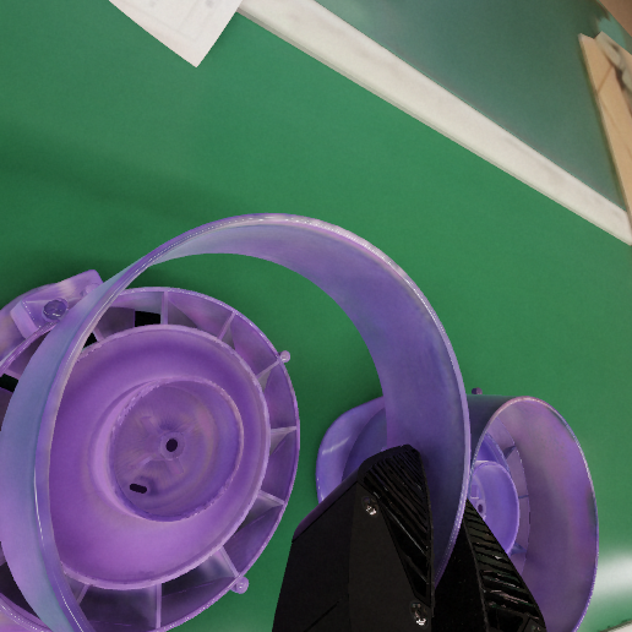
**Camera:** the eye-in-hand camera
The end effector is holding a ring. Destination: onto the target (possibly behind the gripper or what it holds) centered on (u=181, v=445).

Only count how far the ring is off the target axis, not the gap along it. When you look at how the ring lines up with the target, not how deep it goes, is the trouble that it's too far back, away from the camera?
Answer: Yes
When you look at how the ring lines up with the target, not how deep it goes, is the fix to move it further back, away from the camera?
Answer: No
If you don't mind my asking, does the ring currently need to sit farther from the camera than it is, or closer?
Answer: closer
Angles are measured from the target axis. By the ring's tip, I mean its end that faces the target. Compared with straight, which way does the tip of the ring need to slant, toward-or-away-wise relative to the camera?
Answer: Toward the camera
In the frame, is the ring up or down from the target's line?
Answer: It's up from the line in the frame.
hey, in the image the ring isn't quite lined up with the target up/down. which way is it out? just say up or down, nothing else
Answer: up
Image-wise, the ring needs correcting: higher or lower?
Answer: Lower
